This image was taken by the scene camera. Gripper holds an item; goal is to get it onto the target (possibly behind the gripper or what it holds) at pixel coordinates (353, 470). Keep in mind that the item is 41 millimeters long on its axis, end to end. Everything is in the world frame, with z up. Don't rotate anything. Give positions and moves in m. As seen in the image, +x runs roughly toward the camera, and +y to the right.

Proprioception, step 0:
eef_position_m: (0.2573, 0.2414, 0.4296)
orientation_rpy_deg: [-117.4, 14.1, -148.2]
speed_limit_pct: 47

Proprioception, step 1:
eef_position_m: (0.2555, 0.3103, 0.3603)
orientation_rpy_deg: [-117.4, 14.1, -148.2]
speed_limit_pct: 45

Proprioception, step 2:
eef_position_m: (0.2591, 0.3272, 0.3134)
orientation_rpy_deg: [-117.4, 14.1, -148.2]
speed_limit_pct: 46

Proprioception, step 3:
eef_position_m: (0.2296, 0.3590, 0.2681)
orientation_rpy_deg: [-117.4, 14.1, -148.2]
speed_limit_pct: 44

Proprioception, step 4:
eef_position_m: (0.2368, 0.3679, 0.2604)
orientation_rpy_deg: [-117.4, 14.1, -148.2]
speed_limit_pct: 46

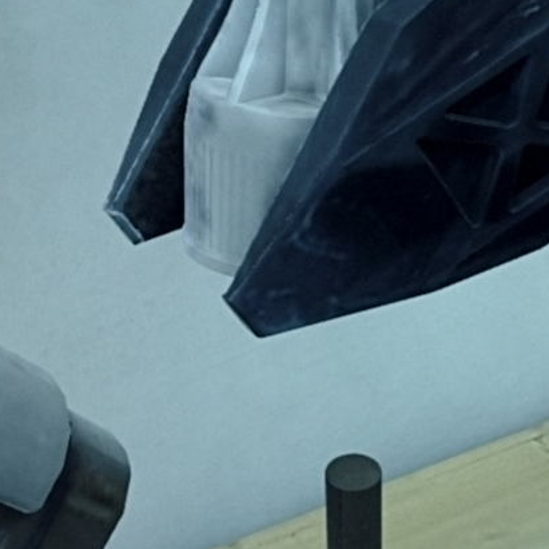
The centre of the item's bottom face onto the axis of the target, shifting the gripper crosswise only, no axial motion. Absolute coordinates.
(0.2331, 0.3711, 0.2604)
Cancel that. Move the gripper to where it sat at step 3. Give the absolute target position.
(0.2296, 0.3590, 0.2681)
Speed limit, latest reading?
46%
